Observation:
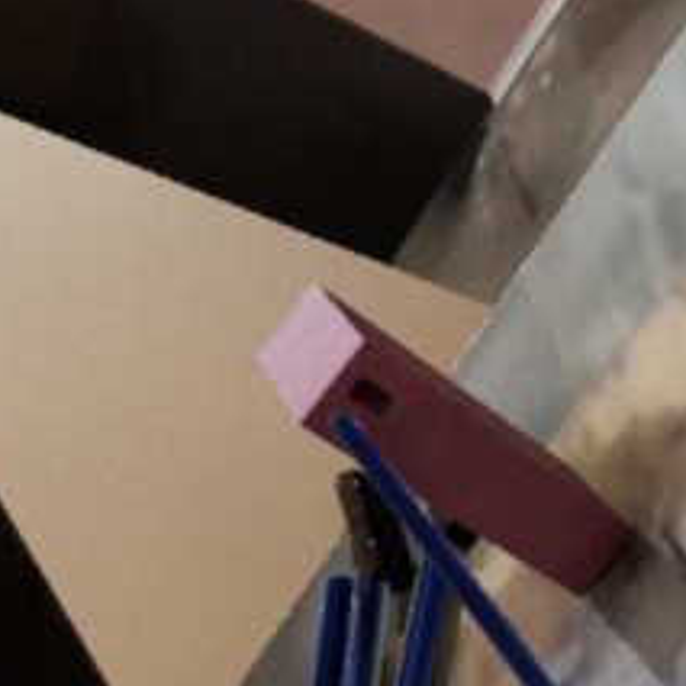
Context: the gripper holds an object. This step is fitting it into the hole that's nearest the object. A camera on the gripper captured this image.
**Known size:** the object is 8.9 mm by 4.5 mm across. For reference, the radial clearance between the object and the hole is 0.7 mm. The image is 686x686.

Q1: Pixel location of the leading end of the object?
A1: [344, 423]

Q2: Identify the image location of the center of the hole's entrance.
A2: [371, 396]

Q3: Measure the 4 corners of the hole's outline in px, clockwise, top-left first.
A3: [361, 374], [395, 397], [379, 417], [346, 395]

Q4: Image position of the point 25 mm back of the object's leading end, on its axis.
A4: [405, 505]

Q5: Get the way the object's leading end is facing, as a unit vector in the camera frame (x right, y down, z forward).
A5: [-0.57, -0.69, 0.45]

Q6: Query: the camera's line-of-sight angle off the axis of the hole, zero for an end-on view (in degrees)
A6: 29 deg

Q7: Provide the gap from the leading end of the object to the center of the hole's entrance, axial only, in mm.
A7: 14.7 mm

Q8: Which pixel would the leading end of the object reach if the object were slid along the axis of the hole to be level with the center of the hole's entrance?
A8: [325, 397]

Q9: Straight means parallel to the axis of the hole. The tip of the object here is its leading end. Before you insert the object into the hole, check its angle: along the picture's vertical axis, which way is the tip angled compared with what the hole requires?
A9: Up

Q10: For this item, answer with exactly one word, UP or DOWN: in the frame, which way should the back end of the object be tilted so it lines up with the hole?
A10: UP

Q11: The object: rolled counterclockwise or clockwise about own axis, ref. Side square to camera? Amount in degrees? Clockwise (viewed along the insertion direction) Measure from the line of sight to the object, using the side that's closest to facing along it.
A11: Counterclockwise, 7 deg

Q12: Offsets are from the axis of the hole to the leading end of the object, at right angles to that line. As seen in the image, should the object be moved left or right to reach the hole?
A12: Right

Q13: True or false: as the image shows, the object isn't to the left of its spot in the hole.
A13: False
